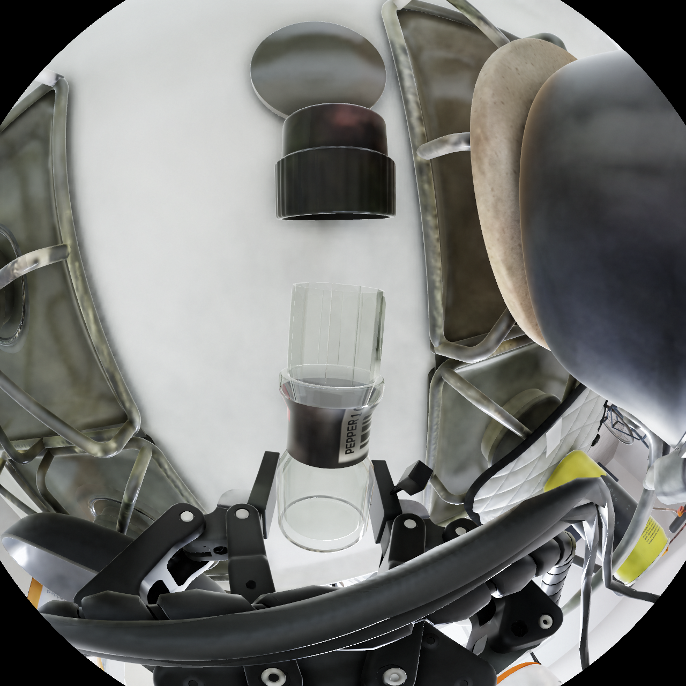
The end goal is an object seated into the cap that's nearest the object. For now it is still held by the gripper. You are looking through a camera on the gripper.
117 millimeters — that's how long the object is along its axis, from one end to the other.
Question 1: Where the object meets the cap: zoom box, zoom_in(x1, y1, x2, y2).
zoom_in(90, 170, 490, 570)
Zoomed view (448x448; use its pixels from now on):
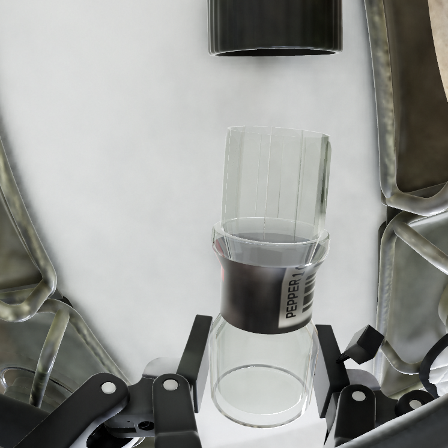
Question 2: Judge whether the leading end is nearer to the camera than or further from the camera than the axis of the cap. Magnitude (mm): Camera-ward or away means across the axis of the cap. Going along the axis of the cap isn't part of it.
Can't tell exactly from this view: probably between 2 mm nearer and 22 mm further. I'd look again from closer, or from another side.
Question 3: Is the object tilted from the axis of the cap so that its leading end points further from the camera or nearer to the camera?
Further
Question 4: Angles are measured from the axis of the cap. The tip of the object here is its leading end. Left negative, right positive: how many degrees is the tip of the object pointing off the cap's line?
5°
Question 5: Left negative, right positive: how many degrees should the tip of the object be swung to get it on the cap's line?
-5°
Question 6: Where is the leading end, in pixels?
(278, 131)
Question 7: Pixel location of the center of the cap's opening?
(275, 52)
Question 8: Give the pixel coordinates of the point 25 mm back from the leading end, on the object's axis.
(273, 201)
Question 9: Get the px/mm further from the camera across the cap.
0.2
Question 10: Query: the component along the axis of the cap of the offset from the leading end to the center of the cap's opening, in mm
27
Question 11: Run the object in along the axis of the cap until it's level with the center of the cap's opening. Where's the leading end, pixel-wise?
(277, 53)
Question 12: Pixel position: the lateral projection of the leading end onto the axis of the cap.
(277, 133)
